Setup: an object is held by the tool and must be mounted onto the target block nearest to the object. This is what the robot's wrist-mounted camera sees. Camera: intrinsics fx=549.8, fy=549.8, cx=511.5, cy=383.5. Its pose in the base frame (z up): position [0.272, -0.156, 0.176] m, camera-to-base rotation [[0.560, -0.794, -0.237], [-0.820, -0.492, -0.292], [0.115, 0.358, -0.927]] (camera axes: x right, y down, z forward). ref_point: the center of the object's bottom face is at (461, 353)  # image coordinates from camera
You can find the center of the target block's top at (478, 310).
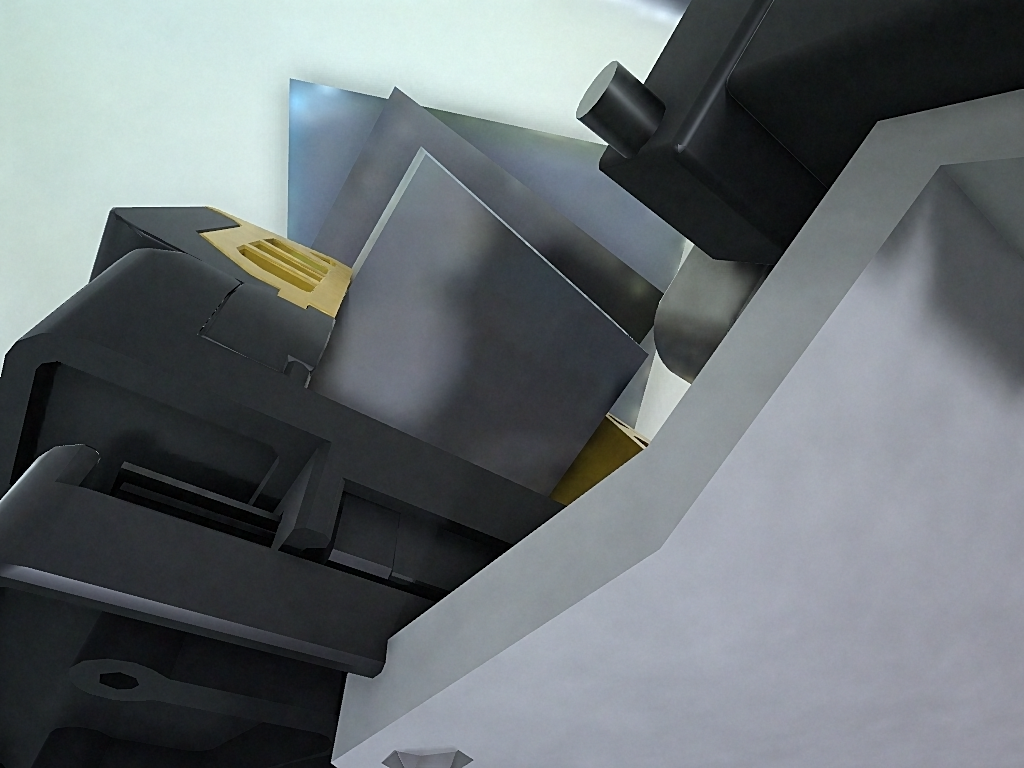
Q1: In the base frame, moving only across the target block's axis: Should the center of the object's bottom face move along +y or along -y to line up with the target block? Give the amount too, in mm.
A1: 1.1 mm +y
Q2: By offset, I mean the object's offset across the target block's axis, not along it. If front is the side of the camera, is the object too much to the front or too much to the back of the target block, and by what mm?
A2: Too much to the back, 8.7 mm.
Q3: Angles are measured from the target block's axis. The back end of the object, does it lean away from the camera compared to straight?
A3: Yes
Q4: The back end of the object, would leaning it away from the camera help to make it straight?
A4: No
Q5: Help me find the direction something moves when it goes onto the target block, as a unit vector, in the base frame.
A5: [0.00, 0.00, -1.00]
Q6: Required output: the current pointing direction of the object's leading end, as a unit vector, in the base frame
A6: [0.04, 0.11, -0.99]
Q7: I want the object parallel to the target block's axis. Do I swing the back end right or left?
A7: Left
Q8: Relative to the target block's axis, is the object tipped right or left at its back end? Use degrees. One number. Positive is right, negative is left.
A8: 3
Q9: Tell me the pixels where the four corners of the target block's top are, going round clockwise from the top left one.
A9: (395, 85), (680, 296), (540, 479), (261, 327)
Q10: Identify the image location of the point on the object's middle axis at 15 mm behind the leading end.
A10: (468, 377)
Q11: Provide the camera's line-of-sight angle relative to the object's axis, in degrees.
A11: 24
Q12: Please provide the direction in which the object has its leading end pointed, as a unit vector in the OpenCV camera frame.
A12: [-0.18, -0.44, 0.88]
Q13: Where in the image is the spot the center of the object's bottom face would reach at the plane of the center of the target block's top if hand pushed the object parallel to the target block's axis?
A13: (460, 344)
